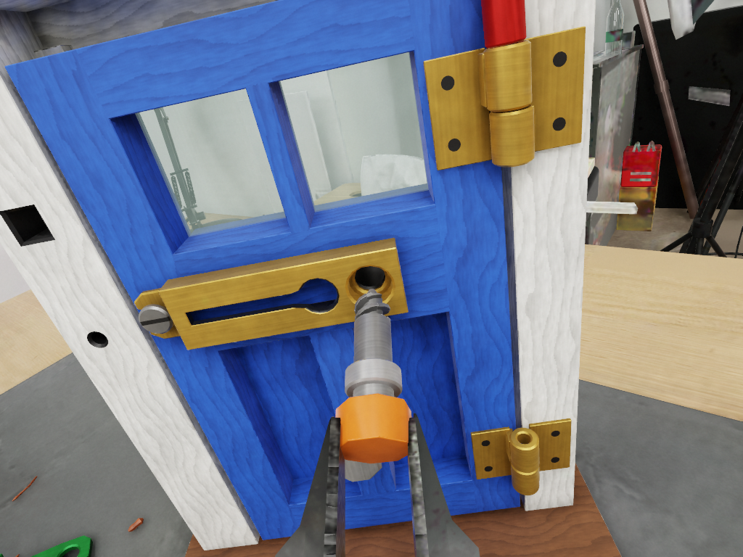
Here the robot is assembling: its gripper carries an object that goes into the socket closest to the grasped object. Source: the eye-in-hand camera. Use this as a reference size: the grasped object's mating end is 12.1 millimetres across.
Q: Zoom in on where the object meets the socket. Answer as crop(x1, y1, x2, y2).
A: crop(230, 170, 450, 390)
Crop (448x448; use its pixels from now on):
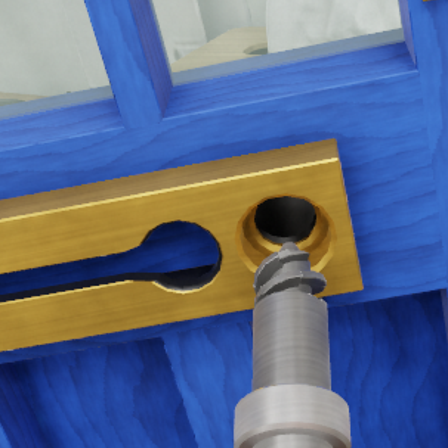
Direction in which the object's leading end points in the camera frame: [-0.01, -0.77, 0.64]
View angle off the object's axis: 52 degrees
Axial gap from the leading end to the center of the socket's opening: 18.2 mm
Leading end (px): (289, 244)
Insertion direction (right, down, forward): [-0.01, -0.48, 0.88]
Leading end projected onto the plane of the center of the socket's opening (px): (288, 196)
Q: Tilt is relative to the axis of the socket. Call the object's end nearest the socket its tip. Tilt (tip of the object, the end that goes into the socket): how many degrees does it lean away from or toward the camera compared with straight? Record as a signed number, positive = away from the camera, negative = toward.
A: -22°
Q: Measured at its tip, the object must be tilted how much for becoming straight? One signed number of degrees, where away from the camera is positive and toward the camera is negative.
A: +22°
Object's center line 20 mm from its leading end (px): (290, 344)
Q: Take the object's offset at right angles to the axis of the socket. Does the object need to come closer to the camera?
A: No.
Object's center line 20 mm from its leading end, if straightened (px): (290, 310)
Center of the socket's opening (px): (285, 238)
